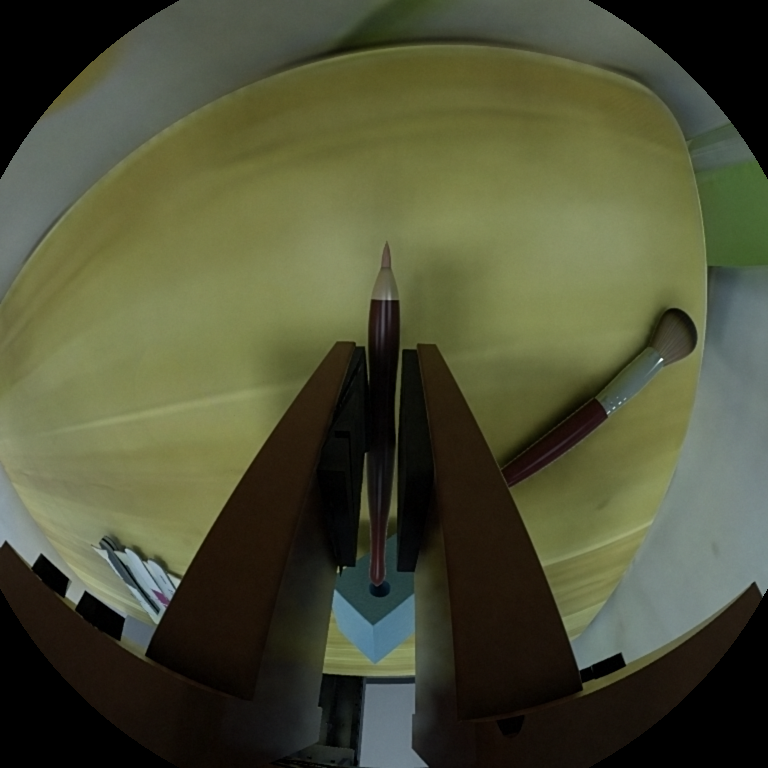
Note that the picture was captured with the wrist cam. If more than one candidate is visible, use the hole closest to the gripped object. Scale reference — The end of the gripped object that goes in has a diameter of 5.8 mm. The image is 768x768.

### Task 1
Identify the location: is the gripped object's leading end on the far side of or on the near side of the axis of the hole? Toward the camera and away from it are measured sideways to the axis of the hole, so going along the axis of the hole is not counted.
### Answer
near side
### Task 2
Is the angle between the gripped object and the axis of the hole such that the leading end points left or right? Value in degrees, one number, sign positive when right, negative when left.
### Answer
-1
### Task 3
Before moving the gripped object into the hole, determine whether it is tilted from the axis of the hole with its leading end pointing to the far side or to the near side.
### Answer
near side
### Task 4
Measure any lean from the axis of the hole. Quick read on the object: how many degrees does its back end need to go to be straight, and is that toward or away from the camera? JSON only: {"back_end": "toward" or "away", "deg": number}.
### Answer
{"back_end": "toward", "deg": 3}
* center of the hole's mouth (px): [379, 588]
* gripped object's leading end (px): [377, 585]
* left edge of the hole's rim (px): [368, 588]
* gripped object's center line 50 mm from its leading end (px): [379, 483]
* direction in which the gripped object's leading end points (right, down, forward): [-0.03, 0.95, 0.31]
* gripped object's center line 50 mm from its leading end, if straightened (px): [376, 489]
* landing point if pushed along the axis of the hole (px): [377, 605]
